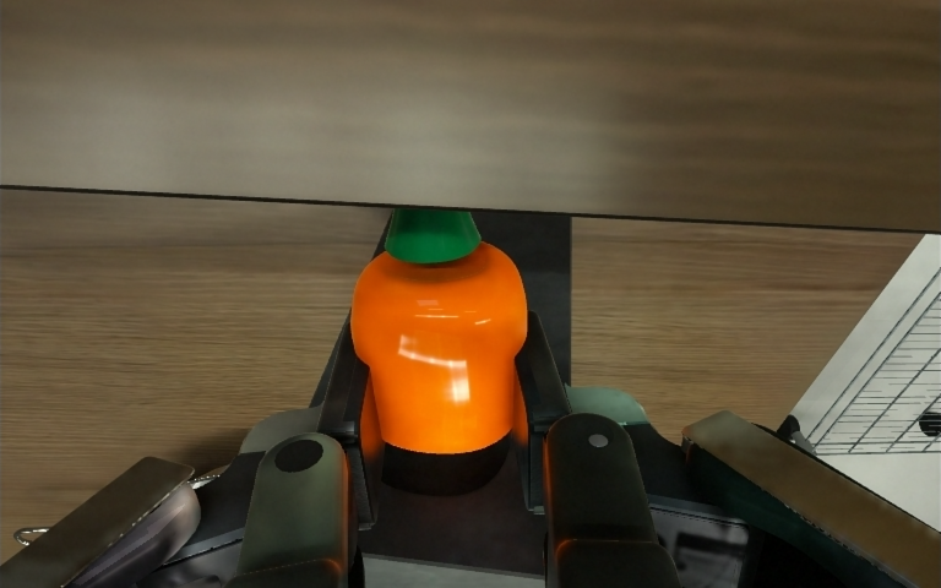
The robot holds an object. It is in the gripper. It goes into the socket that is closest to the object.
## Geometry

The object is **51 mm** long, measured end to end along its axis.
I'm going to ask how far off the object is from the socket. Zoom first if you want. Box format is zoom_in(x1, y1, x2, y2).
zoom_in(190, 18, 760, 588)
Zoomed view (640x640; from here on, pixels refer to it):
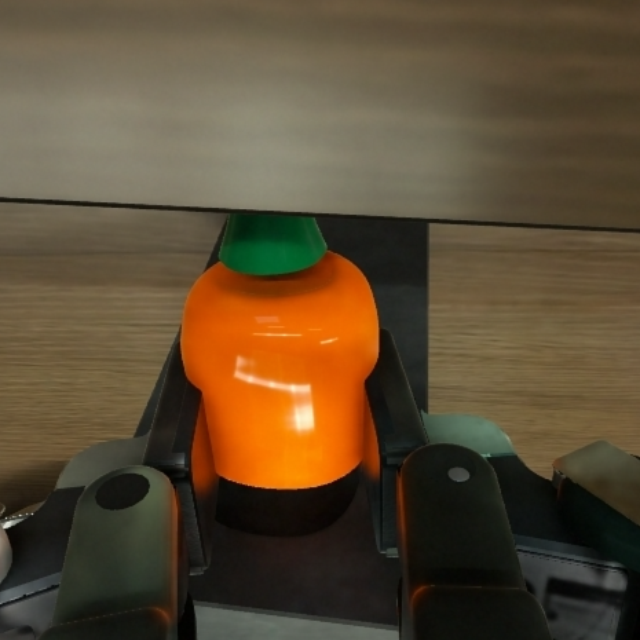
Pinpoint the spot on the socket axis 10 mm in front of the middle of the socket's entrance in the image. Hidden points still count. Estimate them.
[275, 434]
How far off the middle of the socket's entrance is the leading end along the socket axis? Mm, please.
20.0 mm
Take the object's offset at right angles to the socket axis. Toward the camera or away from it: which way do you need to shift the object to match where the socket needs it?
Away
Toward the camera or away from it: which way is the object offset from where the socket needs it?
Toward
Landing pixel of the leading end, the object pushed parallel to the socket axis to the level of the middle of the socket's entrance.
[293, 492]
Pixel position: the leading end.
[287, 433]
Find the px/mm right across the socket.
4.6
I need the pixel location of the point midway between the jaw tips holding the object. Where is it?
[284, 382]
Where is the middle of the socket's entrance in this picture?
[278, 462]
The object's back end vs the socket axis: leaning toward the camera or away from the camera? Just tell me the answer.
away
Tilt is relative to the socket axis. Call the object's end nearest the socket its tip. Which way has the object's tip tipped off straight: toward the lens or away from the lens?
Toward the lens, by 12°.
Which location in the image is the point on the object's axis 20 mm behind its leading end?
[279, 344]
